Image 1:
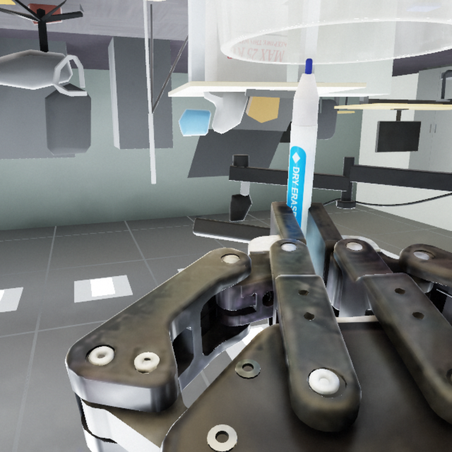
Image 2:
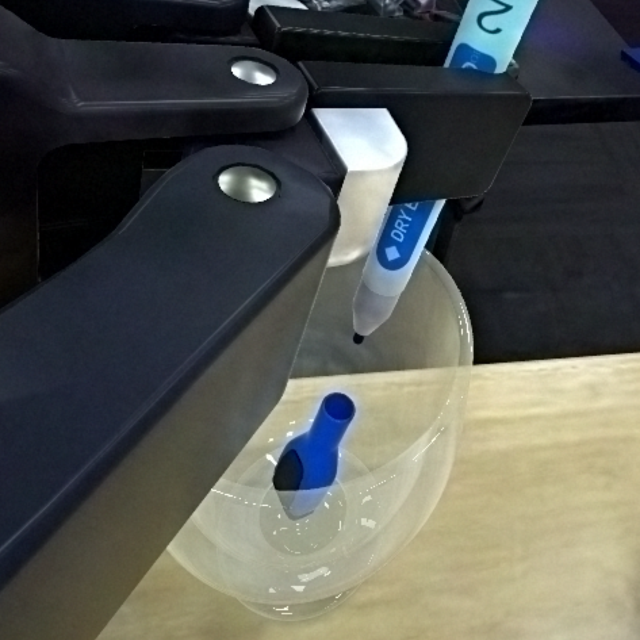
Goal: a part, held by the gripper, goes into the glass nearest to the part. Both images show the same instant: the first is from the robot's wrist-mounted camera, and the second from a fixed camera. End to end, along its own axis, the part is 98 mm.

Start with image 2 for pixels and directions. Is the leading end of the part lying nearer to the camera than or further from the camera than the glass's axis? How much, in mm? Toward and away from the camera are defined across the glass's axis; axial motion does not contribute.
nearer, 4 mm
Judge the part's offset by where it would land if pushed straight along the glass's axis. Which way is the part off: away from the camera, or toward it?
toward
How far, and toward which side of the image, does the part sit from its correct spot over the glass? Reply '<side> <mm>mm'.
right 11mm
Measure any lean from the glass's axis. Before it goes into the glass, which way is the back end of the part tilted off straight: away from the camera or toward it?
The back end is tilted 5° away from the camera.
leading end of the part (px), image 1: (309, 58)
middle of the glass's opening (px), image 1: (341, 48)
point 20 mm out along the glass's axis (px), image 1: (338, 112)
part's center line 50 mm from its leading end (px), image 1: (299, 194)
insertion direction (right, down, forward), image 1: [-0.02, -0.97, -0.25]
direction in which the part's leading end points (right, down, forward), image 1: [-0.01, -0.90, -0.44]
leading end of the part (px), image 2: (357, 341)
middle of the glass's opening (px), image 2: (310, 327)
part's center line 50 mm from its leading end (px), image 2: (427, 177)
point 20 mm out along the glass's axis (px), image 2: (311, 274)
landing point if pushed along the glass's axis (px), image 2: (356, 345)
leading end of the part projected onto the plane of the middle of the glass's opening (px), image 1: (309, 52)
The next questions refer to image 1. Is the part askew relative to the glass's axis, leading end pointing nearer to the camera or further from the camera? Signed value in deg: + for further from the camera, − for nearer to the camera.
-11
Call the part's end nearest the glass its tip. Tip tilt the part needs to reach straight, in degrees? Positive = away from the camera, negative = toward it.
+11°
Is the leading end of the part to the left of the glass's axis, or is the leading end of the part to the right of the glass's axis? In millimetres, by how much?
left, 10 mm
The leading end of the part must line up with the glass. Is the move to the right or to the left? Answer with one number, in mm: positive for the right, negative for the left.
10
